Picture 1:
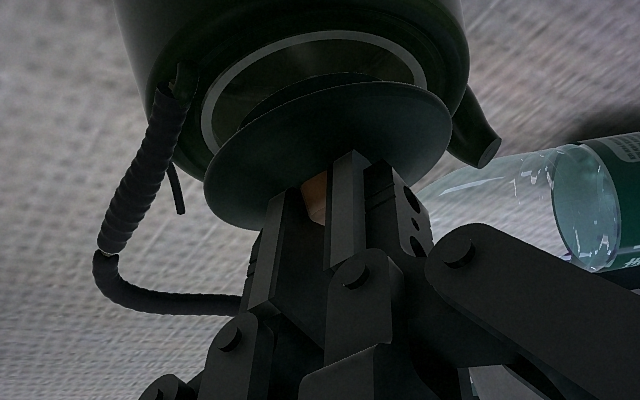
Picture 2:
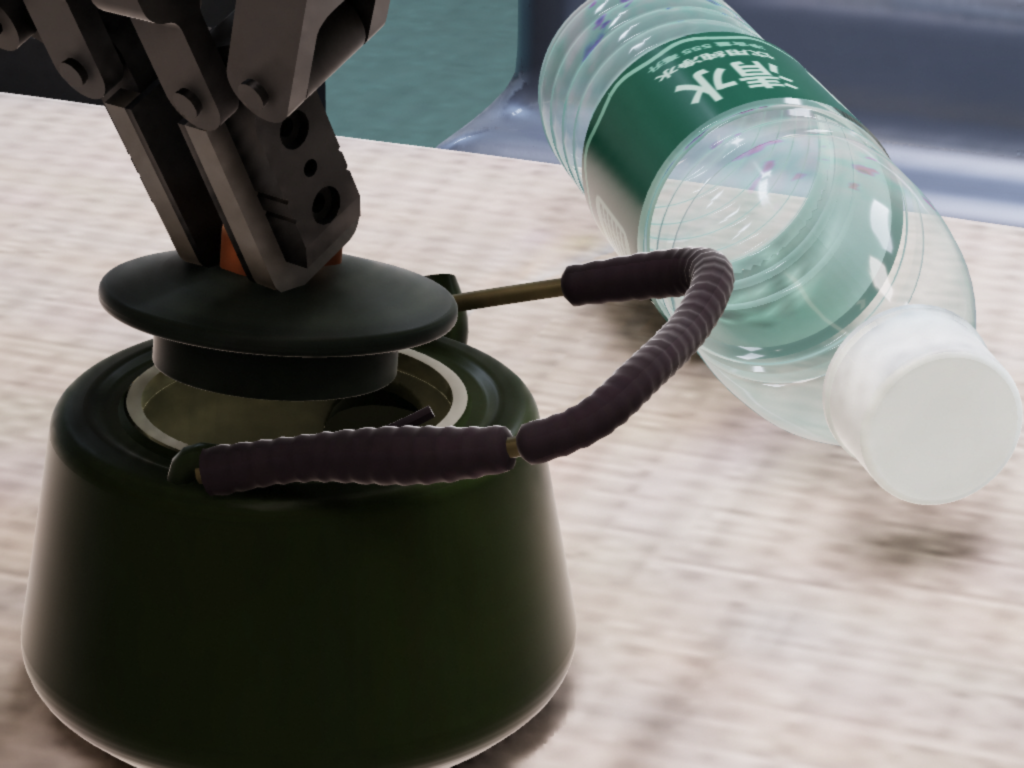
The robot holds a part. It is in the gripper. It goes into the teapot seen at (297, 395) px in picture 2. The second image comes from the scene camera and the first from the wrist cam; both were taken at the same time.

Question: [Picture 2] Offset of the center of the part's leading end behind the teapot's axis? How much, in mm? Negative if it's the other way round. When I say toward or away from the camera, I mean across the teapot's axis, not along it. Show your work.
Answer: Picture 2: leading end at (274, 366), teapot at (297, 395)
Picture 1: leading end at (316, 127), teapot at (316, 117)
Let g be the gap along the axis, d the offset away from picture 2's camera, and s the offset to the right in picture 2
s ≈ -3.8 mm
In picture 2 it looks 5.2 mm out along the axis: 0.92 g + 0.39 d = 5.2
In picture 1 it looks -0.5 mm across the axis (right is positive): 0.96 d - 0.29 s = -0.5
Solving: g = 6.4 mm, d = -1.7 mm
Final answer: -1.7
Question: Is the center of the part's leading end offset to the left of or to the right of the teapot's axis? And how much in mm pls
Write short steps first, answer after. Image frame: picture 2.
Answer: Leading end at (274, 366), teapot at (297, 395)
Gap along the axis ≈ 6.3 mm
Pushed straight in, it lands at (275, 399)
Its miss has a component of 22.1 px to the left
Scale that way ≈ 5.79 px/mm
Offset = 22.1 / 5.79 = 3.8 mm
Final answer: left, 3.8 mm
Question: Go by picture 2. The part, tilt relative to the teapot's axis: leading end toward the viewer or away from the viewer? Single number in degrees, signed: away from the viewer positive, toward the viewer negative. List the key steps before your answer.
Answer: If it were straight, the part would be seen about 68° from end-on
It's seen about 74° from end-on
Its tail end leans 74 - 68 = 6° away from the viewer, so its leading end points toward the viewer
Final answer: -6
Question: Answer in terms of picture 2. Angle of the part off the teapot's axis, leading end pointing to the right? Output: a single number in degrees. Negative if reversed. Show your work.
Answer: Leading end at (274, 366)
10 mm back along its center line: (278, 309)
If it were straight, that would be at (274, 311)
The difference has a component of 4.3 px to the right
At about 5.87 px/mm, that's 4.3 / 5.87 = 0.7 mm
Its tail end leans asin(0.7 / 10) = 4° that way, so its leading end points to the left
Final answer: -4
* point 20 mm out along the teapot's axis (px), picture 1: (331, 180)
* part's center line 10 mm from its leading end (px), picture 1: (328, 160)
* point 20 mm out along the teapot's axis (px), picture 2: (296, 288)
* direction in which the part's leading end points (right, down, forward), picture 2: [-0.08, 0.96, 0.28]
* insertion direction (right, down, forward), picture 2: [-0.01, 0.92, 0.39]
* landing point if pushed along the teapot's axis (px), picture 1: (312, 107)
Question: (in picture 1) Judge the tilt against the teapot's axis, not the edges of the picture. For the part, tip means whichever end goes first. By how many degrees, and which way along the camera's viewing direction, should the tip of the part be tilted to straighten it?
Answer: 6° away from the camera
